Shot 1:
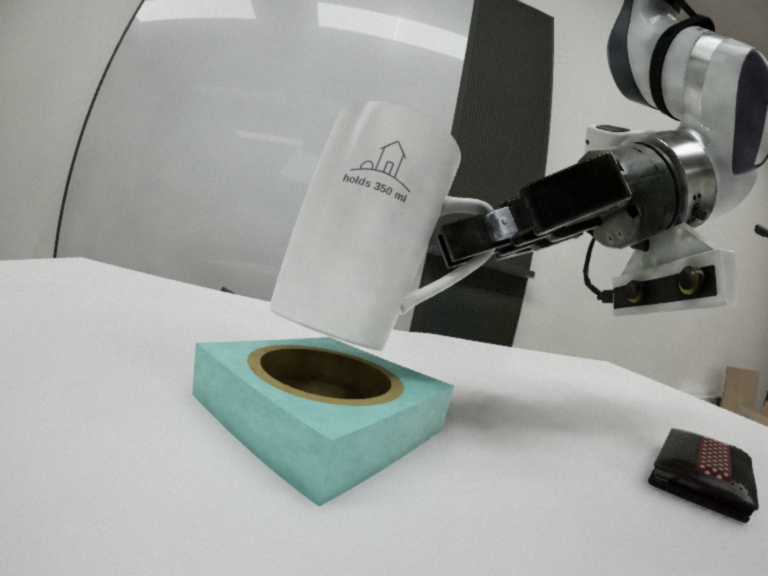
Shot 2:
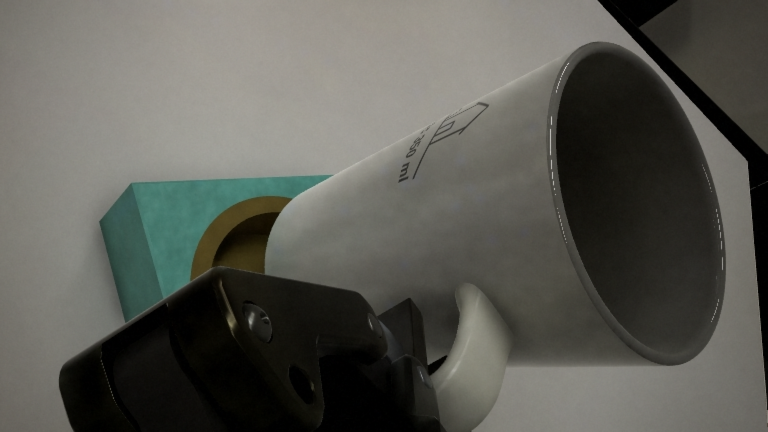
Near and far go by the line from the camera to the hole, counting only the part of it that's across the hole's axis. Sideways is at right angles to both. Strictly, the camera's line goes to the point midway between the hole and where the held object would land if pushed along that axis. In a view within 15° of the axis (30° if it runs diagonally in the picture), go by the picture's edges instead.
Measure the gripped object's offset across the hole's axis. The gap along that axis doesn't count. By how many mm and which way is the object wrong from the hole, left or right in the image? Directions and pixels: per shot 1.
4.6 mm left
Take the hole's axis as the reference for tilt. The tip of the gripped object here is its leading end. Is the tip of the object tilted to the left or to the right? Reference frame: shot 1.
The tip is tilted to the left.
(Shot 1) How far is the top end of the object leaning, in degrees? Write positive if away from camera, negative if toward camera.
+9°
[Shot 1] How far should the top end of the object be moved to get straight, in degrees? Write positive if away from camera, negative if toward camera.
-9°
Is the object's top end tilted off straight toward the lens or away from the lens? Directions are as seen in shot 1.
Away from the lens, 9 degrees.
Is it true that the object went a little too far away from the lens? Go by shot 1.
Yes
